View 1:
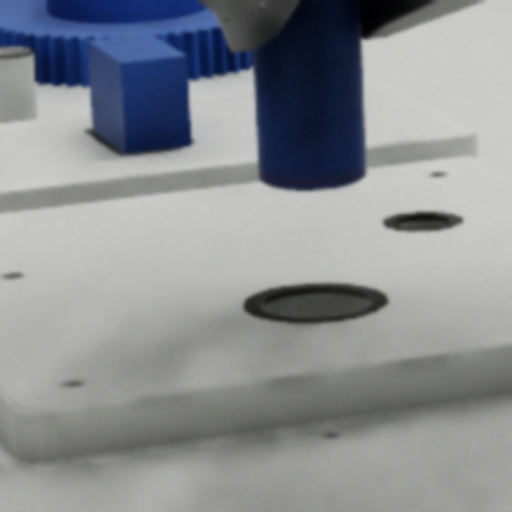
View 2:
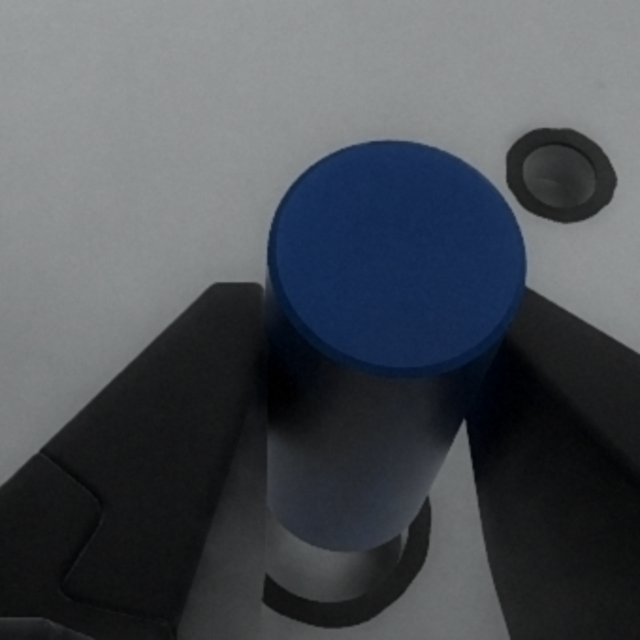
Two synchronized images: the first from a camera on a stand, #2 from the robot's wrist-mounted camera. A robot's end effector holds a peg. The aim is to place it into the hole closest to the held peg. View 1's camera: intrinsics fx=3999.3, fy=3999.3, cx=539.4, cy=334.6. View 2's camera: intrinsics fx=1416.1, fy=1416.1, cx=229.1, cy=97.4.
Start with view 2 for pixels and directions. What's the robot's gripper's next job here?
It's lined up and straight, so guide it straight in.
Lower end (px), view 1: (312, 178)
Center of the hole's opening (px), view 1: (316, 302)
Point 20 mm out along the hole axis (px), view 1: (310, 174)
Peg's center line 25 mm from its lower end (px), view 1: (305, 14)
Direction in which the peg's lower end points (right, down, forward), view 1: [0.03, 0.96, 0.28]
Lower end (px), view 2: (342, 463)
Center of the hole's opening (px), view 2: (326, 516)
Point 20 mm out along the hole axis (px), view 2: (338, 464)
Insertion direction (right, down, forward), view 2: [0.00, 0.50, 0.87]
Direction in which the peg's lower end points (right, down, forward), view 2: [0.00, 0.49, 0.87]
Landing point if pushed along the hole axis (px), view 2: (330, 514)
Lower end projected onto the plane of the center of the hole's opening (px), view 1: (318, 302)
